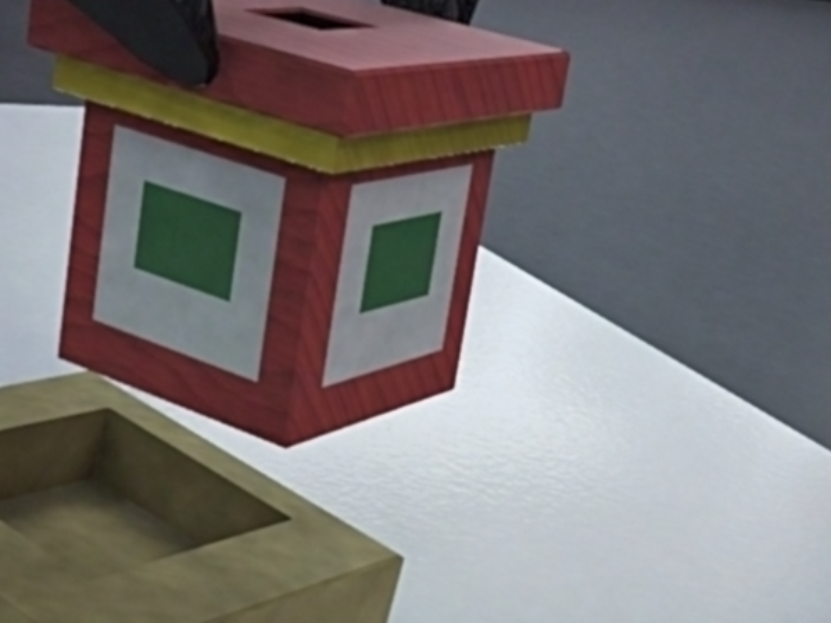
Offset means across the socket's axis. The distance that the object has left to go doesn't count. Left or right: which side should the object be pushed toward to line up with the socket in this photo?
left
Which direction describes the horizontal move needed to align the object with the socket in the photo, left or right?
Left
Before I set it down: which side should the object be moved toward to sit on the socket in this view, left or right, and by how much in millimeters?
Left, 25.5 millimeters
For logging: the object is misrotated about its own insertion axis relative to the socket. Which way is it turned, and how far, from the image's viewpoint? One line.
counterclockwise 4 degrees
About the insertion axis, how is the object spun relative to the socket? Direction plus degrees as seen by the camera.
CCW 4°
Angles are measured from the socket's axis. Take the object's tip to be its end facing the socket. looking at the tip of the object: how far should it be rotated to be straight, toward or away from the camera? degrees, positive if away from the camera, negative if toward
+3°
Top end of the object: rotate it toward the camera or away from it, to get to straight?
Toward
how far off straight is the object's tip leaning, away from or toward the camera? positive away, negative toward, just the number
-3°
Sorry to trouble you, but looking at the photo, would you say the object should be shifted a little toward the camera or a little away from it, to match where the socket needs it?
away
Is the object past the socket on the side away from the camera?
No
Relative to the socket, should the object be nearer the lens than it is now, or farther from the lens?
Farther
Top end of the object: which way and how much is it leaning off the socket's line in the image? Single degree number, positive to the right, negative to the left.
-5°
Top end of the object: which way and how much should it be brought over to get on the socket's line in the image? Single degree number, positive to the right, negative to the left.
5°
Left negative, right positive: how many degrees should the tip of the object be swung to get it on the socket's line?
-5°
